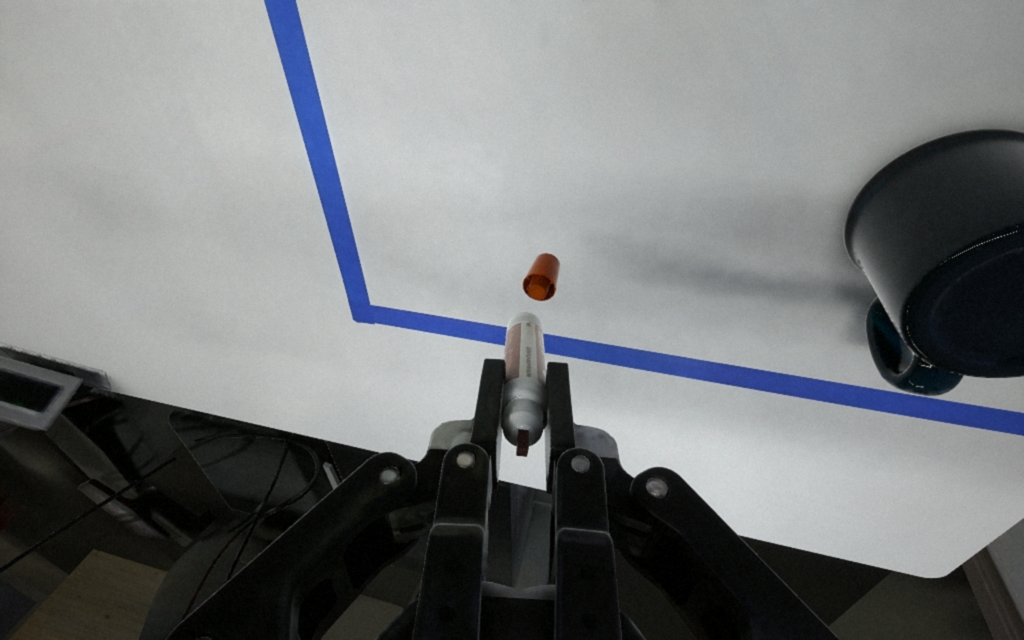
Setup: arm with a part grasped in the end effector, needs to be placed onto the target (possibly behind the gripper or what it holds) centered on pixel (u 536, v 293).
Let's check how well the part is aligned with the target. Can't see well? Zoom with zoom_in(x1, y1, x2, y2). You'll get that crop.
zoom_in(470, 280, 600, 410)
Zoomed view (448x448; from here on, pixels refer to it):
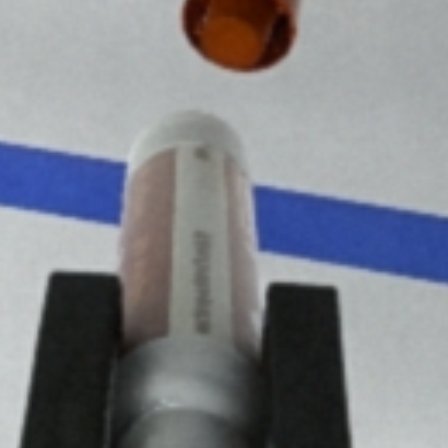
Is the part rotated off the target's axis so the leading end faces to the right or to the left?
left
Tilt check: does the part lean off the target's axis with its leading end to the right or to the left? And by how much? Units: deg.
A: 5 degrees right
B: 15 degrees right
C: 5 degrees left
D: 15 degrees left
C
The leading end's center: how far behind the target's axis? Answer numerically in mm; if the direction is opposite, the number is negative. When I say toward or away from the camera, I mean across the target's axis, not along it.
3.5
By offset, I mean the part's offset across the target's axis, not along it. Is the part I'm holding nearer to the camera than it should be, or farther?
It's farther than it should be.
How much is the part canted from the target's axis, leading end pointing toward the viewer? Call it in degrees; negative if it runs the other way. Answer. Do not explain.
-27
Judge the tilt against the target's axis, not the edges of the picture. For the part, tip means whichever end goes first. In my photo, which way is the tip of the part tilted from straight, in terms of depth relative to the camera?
Away from the camera
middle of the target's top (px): (230, 45)
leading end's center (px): (189, 168)
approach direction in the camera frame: [0.25, -0.63, 0.74]
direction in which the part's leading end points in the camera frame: [0.03, -0.28, 0.96]
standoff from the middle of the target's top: 25.2 mm
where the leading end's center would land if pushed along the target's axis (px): (227, 63)
